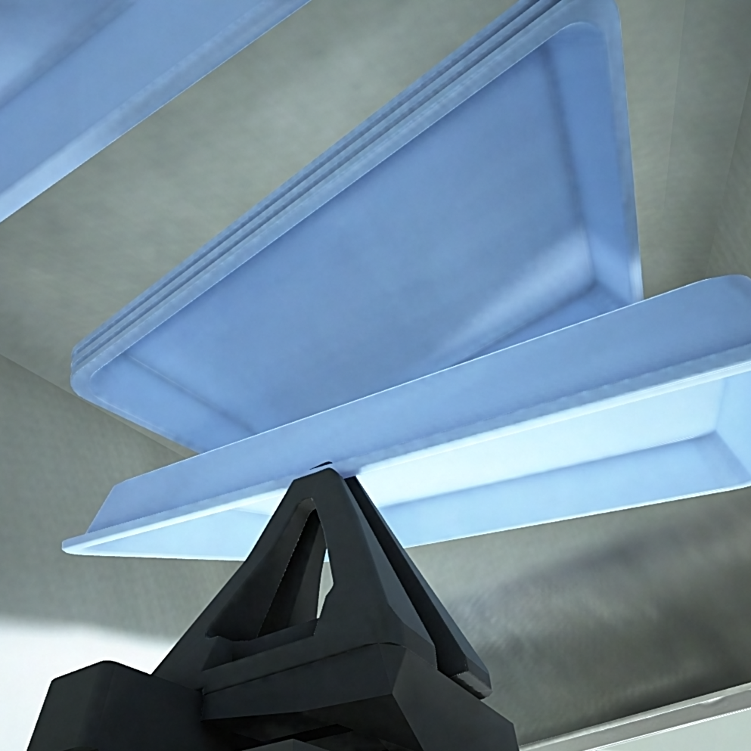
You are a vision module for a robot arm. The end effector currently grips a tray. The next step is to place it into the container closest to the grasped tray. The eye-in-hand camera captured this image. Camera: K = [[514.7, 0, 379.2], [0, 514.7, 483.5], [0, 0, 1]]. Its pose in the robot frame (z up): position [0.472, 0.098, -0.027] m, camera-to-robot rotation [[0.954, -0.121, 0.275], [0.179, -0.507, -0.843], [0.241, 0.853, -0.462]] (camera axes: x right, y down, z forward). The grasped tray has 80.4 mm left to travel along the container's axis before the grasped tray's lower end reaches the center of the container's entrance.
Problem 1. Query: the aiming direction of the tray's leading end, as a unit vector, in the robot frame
[0.08, 0.27, -0.96]
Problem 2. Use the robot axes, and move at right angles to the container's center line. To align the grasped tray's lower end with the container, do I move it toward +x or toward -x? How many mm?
+x, 2.4 mm
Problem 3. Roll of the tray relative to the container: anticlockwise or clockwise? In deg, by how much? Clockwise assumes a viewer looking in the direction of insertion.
Anticlockwise, 4°
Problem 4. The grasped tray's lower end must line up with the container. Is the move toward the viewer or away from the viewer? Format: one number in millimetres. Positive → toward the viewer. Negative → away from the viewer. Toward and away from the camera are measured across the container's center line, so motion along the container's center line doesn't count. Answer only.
-8.3
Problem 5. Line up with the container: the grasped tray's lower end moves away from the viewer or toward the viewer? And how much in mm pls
Away, 8.3 mm
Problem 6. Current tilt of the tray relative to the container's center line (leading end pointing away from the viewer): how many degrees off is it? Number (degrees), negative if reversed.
-12
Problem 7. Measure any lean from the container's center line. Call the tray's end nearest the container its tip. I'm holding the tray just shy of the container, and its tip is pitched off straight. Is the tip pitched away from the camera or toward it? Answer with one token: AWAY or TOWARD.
TOWARD
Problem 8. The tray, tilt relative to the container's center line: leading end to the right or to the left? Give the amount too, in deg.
Right, 10°
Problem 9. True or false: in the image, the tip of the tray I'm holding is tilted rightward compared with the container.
True
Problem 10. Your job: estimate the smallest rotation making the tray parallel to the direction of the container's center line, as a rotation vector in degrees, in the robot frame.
[-16, 4, 0]
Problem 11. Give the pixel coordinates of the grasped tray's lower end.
[423, 455]
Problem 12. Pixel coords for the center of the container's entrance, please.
[385, 348]
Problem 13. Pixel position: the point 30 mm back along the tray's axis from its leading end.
[431, 514]
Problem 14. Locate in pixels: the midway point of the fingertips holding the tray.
[323, 472]
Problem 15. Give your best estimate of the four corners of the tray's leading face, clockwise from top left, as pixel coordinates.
[106, 484], [749, 258], [714, 428], [318, 518]
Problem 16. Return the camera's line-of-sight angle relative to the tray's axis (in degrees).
74°
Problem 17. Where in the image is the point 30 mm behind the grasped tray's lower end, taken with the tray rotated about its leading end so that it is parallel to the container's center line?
[441, 508]
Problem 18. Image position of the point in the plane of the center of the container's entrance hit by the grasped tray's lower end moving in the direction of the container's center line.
[384, 338]
